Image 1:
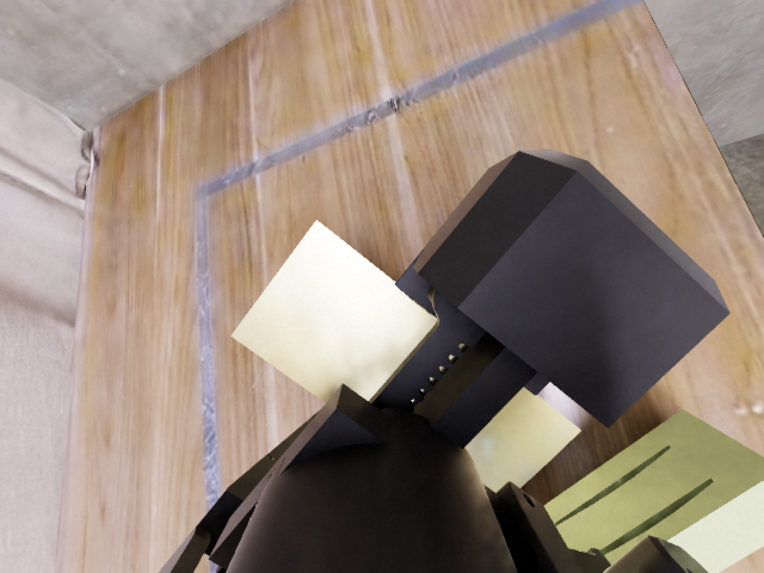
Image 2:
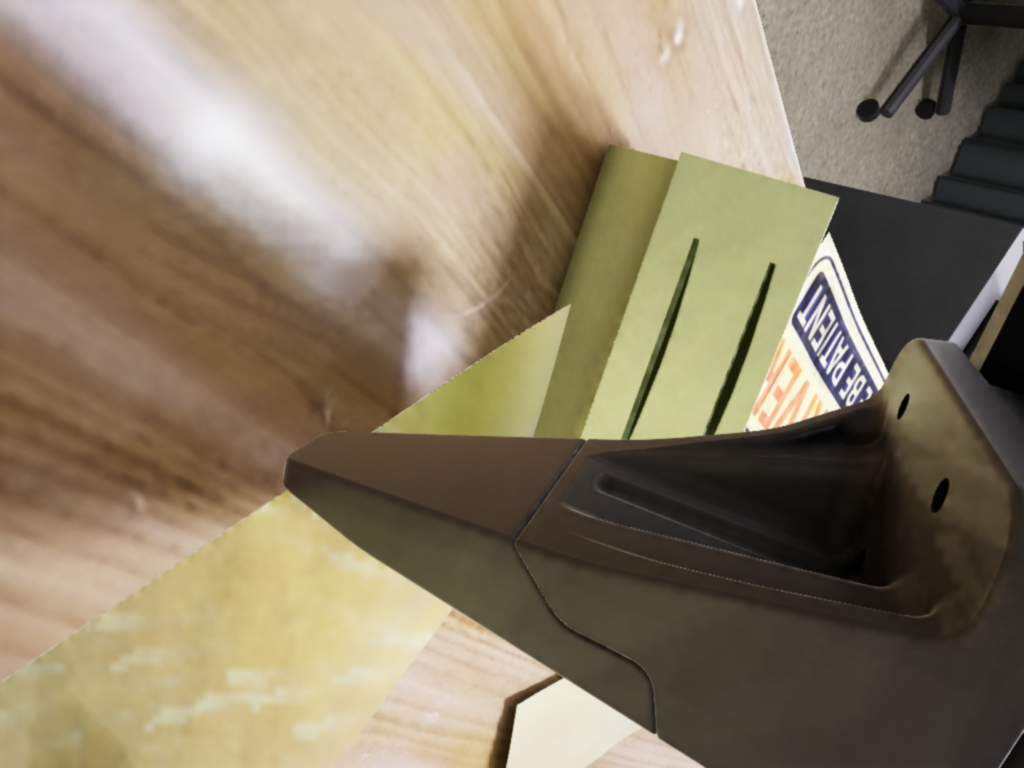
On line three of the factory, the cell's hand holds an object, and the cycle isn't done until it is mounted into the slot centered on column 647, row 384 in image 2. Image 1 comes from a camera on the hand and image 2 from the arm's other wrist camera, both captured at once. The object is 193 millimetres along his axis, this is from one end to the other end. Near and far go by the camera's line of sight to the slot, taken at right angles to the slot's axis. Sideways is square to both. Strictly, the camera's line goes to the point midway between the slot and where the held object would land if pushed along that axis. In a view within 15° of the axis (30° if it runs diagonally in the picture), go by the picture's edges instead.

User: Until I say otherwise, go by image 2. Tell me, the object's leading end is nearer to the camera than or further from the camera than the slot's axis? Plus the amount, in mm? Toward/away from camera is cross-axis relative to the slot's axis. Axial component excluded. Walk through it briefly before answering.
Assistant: Image 2: leading end at [532, 435], slot at [647, 384]
Image 1: leading end at [533, 475], slot at [601, 495]
Let g be the gap along the axis, d the offset away from image 2's camera, and s the offset downward in image 2
s ≈ -4.5 mm
In image 2 it looks 35.2 mm out along the axis: 0.23 g + 0.97 d + 0.04 s = 35.2
In image 1 it looks 25.1 mm out along the axis: 0.65 g + 0.52 d - 0.56 s = 25.1
Solving: g = 6.9 mm, d = 34.8 mm
Final answer: further, 34.8 mm

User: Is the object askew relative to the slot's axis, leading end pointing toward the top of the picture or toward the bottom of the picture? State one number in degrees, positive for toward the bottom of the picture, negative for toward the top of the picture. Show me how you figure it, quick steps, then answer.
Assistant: Leading end at [532, 435]
50 mm back along its center line: [464, 508]
If it were straight, that would be at [459, 476]
The difference has a component of 29.4 px toward the bottom of the picture
At about 4.4 px/mm, that's 29.4 / 4.4 = 6.7 mm
Its tail end leans asin(6.7 / 50) = 8° that way, so its leading end points toward the top of the picture
Final answer: -8
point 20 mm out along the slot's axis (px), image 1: [576, 468]
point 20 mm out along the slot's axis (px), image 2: [632, 394]
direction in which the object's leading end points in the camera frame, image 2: [0.33, -0.27, 0.90]
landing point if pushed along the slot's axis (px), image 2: [539, 431]
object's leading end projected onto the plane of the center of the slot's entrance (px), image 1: [540, 483]

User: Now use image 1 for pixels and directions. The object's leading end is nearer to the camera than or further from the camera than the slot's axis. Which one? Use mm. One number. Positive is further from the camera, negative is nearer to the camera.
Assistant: 28.6

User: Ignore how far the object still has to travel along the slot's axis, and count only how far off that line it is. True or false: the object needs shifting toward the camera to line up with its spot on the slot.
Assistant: True
